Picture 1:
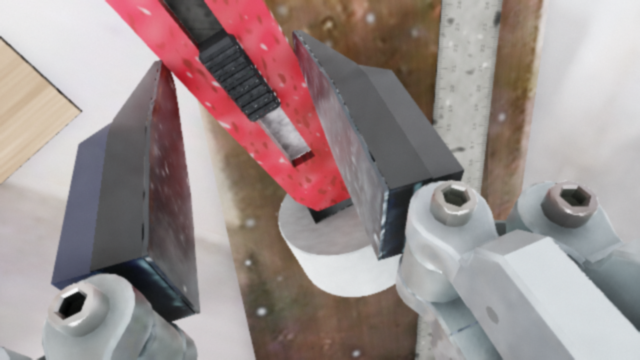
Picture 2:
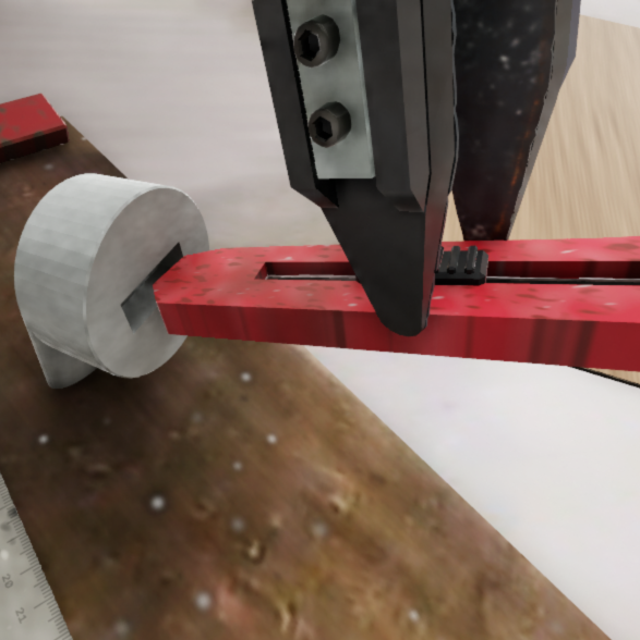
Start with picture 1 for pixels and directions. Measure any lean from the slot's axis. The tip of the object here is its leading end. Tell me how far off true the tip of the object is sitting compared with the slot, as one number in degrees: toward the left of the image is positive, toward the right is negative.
-8°
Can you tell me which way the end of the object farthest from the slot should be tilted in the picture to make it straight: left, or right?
Right
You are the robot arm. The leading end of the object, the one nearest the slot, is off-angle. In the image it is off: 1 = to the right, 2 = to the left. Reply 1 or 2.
1
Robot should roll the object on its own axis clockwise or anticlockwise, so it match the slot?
anticlockwise
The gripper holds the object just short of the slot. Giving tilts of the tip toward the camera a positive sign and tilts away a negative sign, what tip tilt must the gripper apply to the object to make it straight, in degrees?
+9°
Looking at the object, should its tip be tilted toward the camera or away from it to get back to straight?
toward
